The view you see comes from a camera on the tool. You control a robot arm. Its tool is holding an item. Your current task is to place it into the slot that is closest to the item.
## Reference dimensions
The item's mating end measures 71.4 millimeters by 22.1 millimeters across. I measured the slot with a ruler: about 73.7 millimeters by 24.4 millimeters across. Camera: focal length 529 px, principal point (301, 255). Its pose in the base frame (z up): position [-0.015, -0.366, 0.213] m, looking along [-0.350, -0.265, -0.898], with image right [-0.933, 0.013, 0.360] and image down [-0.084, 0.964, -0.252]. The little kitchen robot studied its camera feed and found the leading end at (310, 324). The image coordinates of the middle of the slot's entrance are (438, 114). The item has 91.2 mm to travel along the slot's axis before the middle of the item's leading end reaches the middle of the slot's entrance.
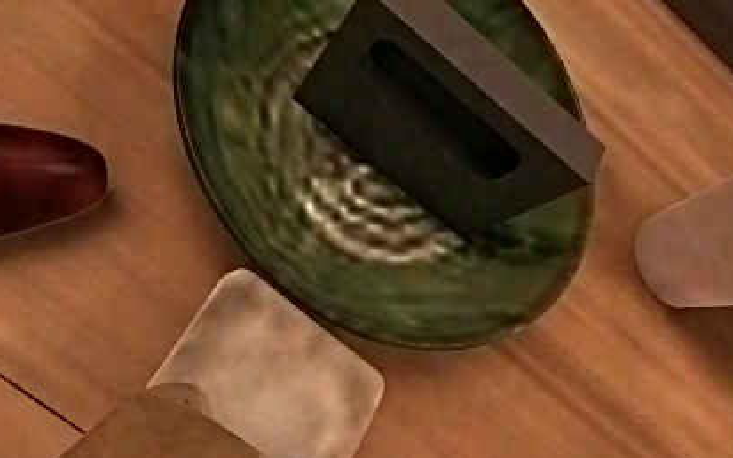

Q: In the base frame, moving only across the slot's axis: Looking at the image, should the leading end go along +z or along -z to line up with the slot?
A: +z

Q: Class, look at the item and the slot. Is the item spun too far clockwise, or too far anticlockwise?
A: clockwise

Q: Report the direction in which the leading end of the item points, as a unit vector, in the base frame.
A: [-0.55, -0.84, 0.01]

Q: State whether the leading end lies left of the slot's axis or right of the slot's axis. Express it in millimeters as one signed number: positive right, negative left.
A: 0

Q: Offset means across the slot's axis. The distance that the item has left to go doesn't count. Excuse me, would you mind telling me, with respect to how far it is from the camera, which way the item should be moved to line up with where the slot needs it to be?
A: Nearer the camera

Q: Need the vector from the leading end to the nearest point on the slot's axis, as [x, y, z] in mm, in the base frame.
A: [5.4, -3.5, 26.1]

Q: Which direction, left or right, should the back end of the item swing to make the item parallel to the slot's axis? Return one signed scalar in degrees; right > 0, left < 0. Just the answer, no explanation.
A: 0
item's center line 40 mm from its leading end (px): (251, 422)
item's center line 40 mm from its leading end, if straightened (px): (251, 422)
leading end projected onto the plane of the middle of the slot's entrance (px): (414, 153)
